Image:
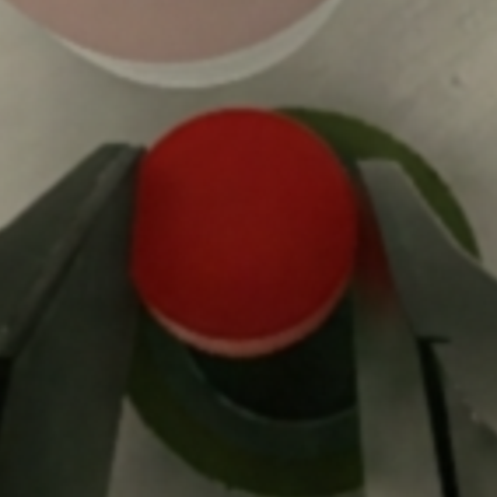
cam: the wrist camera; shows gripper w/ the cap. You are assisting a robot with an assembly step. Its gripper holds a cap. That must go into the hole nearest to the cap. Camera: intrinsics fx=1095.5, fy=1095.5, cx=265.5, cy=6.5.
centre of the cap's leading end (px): (241, 237)
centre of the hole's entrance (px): (294, 296)
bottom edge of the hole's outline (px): (295, 427)
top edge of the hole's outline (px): (293, 172)
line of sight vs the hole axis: 0 deg
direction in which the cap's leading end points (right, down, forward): [0.02, 0.43, 0.90]
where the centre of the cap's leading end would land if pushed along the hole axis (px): (243, 239)

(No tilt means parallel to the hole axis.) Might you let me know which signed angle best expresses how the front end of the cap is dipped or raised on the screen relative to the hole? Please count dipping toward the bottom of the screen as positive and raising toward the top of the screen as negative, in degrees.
+11°

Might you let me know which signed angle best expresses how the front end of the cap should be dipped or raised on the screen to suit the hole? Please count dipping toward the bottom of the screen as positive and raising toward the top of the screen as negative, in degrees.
-11°

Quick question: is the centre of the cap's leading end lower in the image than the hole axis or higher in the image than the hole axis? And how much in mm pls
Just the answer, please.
higher, 7.8 mm

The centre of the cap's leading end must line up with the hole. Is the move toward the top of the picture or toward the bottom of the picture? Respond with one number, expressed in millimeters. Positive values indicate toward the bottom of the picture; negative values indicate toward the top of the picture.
+7.8
